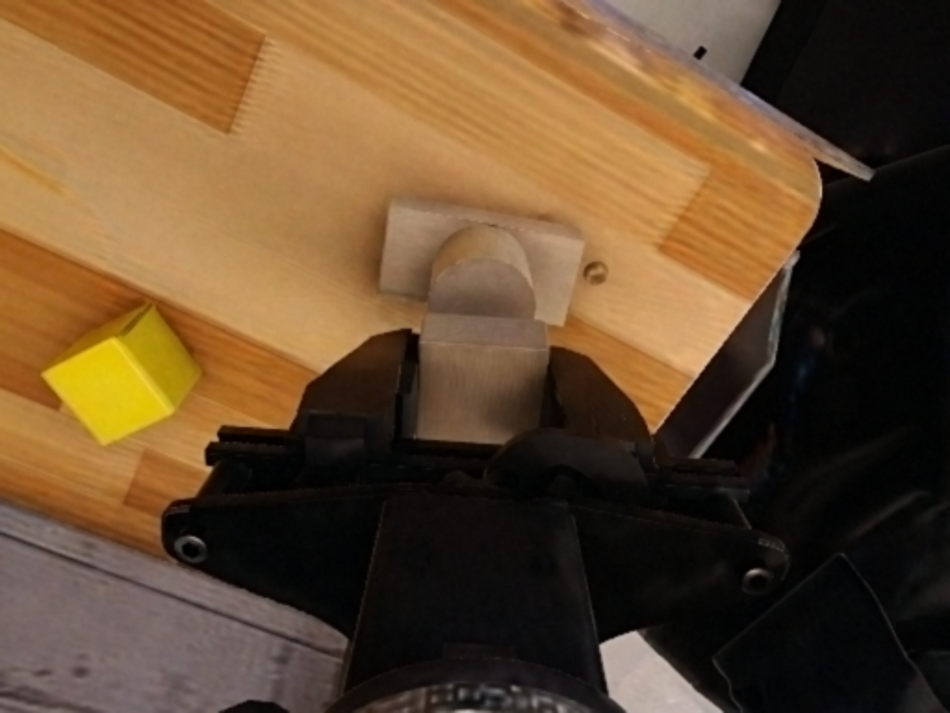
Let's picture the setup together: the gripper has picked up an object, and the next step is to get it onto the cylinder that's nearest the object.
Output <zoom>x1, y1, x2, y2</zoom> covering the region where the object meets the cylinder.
<zoom>350, 200, 610, 460</zoom>
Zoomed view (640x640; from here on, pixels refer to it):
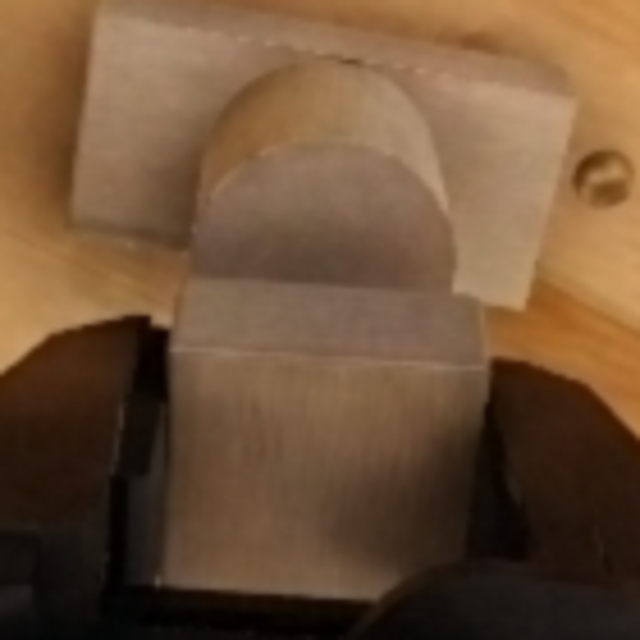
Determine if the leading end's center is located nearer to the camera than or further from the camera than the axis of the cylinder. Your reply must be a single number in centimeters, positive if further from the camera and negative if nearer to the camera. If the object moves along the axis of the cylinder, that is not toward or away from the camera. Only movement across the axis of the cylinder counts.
+0.9
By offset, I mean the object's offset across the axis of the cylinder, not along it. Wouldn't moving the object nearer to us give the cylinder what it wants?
Yes
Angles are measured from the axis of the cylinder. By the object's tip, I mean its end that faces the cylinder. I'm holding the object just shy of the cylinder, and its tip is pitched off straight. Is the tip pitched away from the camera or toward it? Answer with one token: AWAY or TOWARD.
TOWARD
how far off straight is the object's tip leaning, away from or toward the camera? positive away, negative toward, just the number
-5.1°
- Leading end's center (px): (320,413)
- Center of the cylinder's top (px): (323,265)
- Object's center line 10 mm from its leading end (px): (318,468)
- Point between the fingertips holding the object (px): (319,442)
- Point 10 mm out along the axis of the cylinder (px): (325,302)
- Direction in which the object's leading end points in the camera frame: [0.02, -0.52, 0.85]
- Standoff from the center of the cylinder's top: 1.8 cm
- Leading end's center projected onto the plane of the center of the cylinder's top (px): (317,339)
